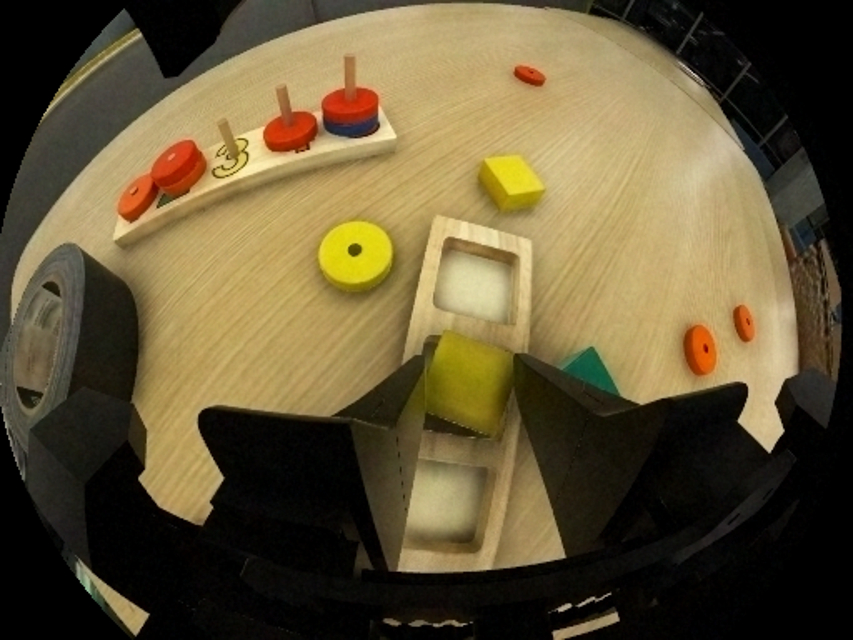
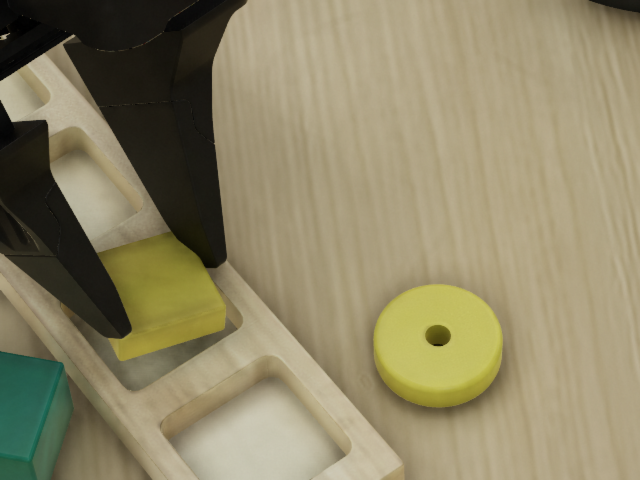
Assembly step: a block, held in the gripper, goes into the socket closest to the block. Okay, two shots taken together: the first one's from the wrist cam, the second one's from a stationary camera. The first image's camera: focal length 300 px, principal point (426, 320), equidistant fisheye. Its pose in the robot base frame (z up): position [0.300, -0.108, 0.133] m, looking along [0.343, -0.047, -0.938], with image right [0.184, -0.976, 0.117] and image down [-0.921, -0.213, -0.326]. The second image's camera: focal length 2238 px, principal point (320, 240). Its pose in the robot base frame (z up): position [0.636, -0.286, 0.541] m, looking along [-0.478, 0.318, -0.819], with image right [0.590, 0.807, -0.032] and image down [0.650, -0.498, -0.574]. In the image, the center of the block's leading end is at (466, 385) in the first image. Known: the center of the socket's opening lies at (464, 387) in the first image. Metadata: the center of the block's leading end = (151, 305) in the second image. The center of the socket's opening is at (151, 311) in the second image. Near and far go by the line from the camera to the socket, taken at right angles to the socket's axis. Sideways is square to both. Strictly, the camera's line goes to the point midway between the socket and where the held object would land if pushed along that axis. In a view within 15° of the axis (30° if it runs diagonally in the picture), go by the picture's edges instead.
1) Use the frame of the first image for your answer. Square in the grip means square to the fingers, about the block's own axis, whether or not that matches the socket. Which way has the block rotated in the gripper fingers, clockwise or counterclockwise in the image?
Clockwise
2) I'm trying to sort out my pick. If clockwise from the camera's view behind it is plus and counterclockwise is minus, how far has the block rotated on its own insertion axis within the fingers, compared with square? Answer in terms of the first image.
22°
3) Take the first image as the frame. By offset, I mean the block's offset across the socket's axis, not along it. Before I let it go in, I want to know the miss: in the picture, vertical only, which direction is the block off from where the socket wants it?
Up
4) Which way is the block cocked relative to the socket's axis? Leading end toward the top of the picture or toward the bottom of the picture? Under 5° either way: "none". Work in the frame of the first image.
none
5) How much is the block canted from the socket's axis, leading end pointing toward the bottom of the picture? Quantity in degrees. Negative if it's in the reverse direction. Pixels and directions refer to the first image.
4
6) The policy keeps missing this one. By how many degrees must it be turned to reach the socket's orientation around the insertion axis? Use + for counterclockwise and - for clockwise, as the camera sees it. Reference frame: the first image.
12°
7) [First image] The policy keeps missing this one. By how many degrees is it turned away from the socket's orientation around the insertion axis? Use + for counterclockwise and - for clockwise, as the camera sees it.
-12°
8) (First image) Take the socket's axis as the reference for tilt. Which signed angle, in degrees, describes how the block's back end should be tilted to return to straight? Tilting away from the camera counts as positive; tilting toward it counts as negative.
+7°
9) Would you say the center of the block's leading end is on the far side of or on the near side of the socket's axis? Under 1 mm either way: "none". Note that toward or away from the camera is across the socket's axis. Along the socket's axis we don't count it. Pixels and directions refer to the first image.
none
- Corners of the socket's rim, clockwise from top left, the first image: (425, 332), (514, 351), (502, 442), (406, 426)
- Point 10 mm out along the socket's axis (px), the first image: (470, 384)
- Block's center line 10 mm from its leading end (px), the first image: (469, 381)
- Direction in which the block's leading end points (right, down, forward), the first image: [0.03, 0.33, 0.94]
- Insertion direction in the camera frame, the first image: [-0.12, 0.33, 0.94]
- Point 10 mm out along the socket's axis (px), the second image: (148, 291)
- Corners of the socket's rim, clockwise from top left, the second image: (54, 300), (170, 230), (249, 322), (131, 396)
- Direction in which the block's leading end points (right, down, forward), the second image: [-0.07, 0.65, 0.75]
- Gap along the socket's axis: 4 mm
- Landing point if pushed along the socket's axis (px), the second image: (153, 312)
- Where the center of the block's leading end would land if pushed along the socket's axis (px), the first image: (464, 386)
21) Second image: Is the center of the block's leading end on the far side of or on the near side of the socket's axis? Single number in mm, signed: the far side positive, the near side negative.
-1
